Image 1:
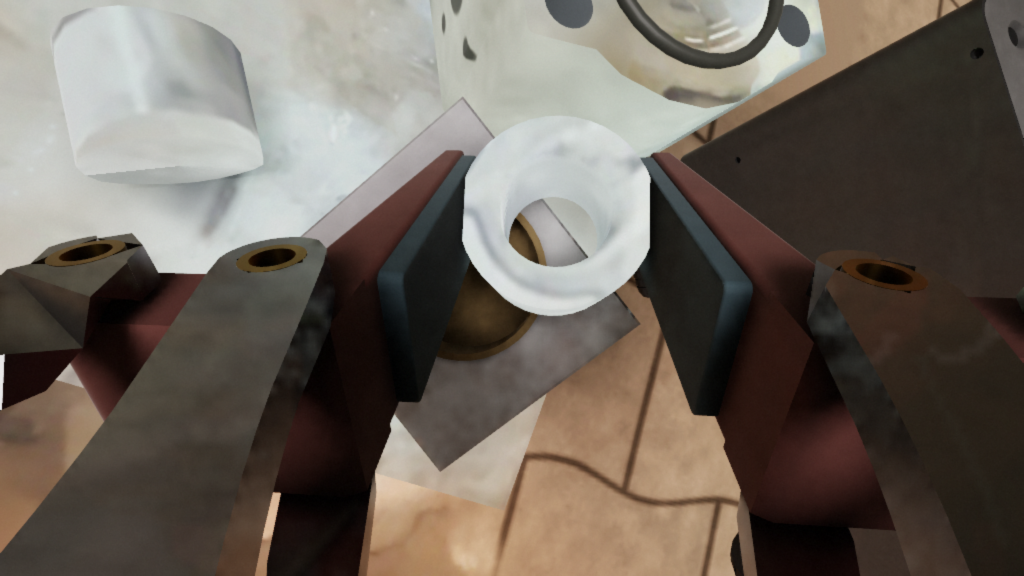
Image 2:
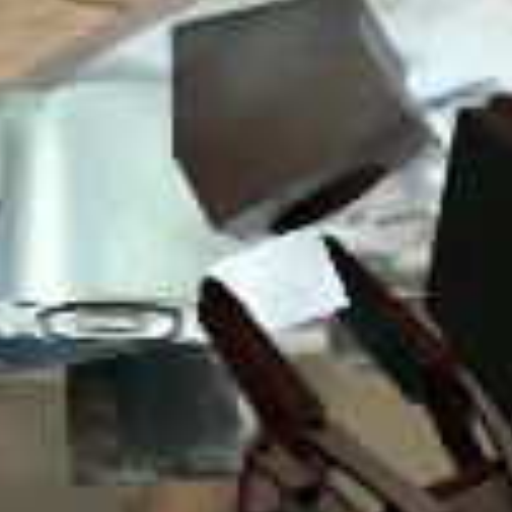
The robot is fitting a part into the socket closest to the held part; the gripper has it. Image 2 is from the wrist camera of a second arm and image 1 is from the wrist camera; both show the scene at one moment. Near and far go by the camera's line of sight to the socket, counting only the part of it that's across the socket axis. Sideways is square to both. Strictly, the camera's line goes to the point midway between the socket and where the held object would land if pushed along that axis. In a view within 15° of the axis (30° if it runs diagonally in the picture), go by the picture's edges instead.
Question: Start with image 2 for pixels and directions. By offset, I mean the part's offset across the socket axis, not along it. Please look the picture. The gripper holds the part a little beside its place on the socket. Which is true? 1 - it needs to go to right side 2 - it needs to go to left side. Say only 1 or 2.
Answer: 1
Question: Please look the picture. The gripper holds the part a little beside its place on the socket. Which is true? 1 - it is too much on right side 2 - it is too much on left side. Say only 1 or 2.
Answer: 2
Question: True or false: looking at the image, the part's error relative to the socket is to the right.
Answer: False
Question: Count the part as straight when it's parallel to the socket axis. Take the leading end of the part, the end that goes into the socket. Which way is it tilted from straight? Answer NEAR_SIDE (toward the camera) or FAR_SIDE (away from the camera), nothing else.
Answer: NEAR_SIDE
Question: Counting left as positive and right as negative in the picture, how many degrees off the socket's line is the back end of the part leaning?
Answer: 6°
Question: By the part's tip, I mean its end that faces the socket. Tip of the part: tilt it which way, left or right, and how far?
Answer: 6° to the left
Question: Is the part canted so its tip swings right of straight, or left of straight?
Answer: Right
